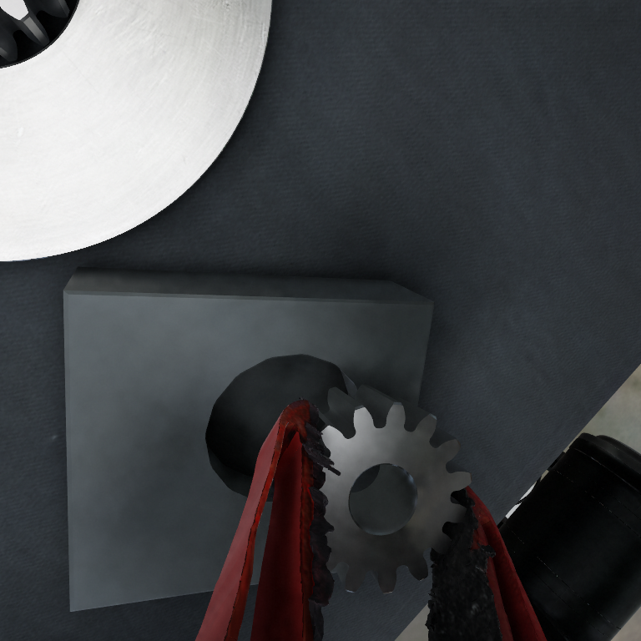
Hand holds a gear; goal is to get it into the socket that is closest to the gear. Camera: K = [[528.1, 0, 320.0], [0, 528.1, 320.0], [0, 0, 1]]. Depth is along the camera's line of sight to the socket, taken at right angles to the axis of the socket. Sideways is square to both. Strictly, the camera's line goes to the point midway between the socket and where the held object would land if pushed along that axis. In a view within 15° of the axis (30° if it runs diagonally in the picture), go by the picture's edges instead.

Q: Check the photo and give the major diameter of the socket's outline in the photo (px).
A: 165
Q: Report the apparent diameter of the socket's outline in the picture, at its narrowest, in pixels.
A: 140
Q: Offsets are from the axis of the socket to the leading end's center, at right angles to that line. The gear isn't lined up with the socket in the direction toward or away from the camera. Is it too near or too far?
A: Too far
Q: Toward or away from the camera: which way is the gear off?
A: Away from the camera
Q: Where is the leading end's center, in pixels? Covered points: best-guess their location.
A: [352, 463]
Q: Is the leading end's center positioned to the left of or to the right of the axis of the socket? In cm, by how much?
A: 1.0 cm right
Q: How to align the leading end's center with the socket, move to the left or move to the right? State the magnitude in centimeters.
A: 1.0 cm left
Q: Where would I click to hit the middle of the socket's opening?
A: [288, 431]
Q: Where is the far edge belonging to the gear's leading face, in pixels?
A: [392, 527]
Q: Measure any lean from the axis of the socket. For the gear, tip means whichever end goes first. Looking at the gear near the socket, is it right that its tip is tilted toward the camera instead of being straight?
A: No
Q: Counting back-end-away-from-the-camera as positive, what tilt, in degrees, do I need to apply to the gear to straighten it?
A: 15 degrees
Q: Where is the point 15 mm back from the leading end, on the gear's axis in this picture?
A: [369, 483]
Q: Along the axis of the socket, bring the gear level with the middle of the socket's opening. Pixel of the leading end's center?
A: [339, 445]
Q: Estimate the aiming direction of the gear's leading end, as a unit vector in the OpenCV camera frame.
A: [-0.21, -0.04, 0.98]
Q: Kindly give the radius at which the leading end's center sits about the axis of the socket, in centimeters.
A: 1.6
